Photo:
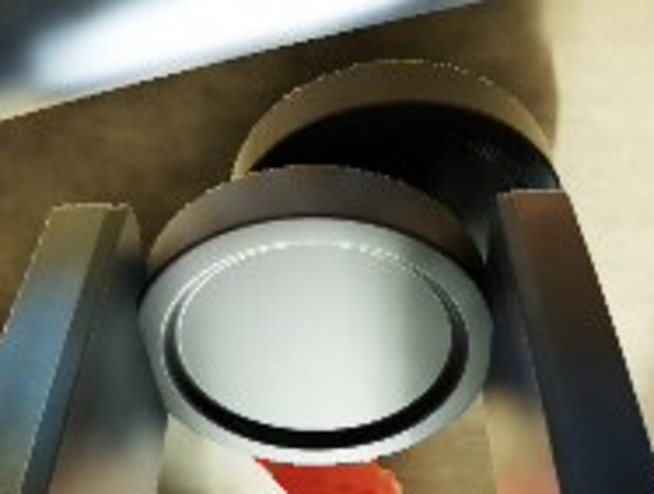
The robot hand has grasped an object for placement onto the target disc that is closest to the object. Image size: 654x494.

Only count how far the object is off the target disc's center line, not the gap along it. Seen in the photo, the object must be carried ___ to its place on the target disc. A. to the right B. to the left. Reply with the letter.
A

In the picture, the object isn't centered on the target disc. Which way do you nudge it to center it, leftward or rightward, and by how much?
Rightward, 8.0 mm

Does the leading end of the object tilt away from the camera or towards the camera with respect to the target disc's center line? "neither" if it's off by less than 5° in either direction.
neither

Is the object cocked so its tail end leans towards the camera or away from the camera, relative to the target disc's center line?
Towards

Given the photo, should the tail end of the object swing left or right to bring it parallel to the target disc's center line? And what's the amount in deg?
0.3° right

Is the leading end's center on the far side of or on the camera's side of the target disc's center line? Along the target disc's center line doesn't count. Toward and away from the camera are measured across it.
Far side

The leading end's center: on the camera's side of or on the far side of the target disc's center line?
Far side

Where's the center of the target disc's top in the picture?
(398, 244)

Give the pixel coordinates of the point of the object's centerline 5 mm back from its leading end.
(314, 346)

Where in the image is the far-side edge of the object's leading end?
(325, 414)

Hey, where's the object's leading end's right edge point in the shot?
(488, 297)

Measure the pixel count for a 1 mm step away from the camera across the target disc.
7.7

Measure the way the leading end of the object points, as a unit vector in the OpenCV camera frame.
[0.02, -0.62, 0.78]

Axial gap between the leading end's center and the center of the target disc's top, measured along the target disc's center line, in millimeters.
4.4 mm

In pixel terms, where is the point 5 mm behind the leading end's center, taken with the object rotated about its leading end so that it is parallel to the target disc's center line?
(315, 348)

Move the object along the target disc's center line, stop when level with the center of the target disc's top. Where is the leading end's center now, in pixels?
(315, 272)

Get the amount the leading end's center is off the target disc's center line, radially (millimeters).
8.6
